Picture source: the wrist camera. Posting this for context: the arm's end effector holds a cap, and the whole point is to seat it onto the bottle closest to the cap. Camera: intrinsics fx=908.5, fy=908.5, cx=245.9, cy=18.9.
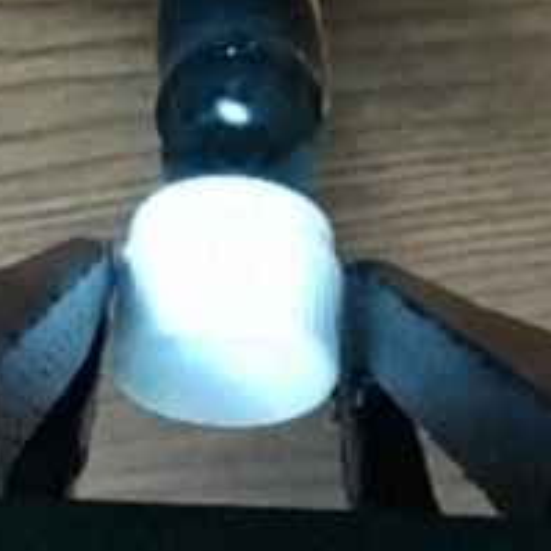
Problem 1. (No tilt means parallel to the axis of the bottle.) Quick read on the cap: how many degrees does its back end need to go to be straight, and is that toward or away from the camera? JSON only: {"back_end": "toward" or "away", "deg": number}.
{"back_end": "toward", "deg": 23}

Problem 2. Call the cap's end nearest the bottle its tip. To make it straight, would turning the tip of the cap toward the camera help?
No

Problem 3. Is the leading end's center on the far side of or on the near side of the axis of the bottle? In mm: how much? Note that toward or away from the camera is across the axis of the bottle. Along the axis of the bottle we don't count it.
far side, 5 mm

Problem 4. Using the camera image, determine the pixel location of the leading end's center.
(232, 237)

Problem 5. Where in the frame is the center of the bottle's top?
(237, 159)

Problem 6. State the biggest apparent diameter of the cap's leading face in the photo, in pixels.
201 px

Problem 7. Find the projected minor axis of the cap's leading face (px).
114 px

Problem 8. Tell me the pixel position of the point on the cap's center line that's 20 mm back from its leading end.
(223, 371)

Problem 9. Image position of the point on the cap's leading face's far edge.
(229, 289)

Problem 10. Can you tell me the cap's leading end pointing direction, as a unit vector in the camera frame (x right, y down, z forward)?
[0.04, -0.68, 0.73]

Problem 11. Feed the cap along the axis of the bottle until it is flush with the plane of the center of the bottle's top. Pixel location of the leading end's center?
(234, 186)

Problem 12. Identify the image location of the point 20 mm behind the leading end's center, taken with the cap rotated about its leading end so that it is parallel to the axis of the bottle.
(226, 329)

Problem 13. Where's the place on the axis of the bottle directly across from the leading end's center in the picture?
(235, 207)

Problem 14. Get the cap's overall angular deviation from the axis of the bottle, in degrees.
23°
